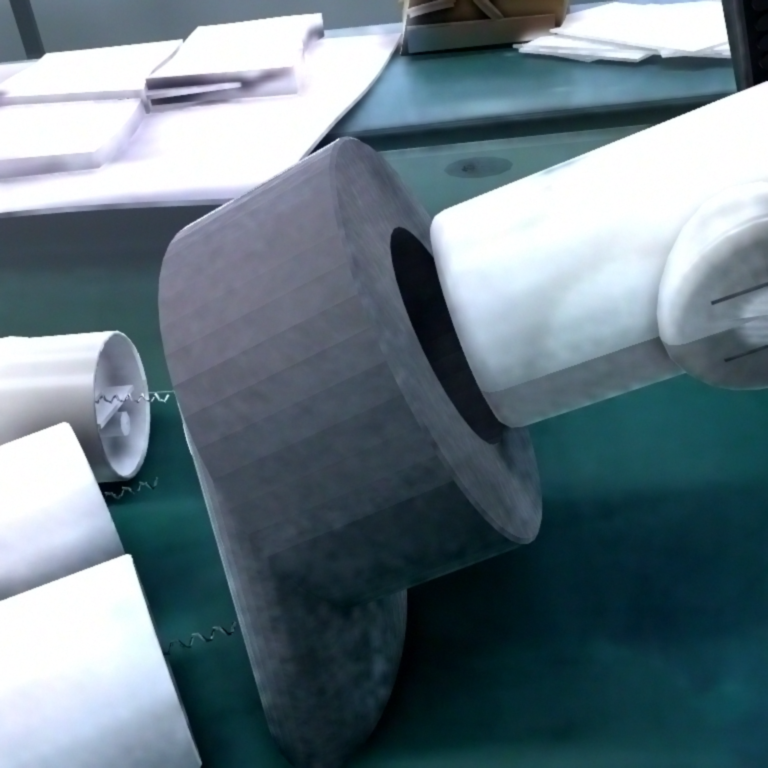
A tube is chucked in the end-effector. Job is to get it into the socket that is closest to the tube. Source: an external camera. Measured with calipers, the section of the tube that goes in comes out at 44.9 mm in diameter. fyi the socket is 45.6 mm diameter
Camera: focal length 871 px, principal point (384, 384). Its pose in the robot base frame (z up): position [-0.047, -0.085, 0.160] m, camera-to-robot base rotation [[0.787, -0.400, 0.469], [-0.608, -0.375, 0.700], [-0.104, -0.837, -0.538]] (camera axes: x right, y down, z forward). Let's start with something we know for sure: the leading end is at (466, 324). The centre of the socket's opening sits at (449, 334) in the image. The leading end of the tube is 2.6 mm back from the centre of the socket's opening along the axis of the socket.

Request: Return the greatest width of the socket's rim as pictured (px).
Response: 239

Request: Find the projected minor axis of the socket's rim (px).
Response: 55

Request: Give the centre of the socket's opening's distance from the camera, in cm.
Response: 16.9 cm

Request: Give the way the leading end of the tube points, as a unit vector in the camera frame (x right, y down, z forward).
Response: [-0.92, 0.33, 0.23]

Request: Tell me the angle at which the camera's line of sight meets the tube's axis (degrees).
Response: 83

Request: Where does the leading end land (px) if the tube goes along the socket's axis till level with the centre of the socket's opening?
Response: (455, 330)

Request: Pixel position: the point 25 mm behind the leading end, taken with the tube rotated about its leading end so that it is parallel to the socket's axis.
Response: (584, 269)

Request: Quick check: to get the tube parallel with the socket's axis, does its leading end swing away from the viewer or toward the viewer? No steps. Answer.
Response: Away

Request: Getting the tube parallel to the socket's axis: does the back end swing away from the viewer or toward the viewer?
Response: Toward

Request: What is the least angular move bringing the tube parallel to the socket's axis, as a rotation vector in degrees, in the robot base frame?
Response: [-4, -6, -2]

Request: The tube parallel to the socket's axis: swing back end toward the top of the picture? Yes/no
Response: Yes

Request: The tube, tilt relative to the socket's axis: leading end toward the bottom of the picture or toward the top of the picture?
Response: Up

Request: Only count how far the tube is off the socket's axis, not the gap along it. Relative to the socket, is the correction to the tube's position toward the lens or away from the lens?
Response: Toward the lens

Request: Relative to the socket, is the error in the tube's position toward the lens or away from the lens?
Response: Away from the lens

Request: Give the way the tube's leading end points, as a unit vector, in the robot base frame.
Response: [-0.74, 0.60, -0.30]

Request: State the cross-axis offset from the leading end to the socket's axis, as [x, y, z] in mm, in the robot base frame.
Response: [-4.2, -3.4, 2.1]
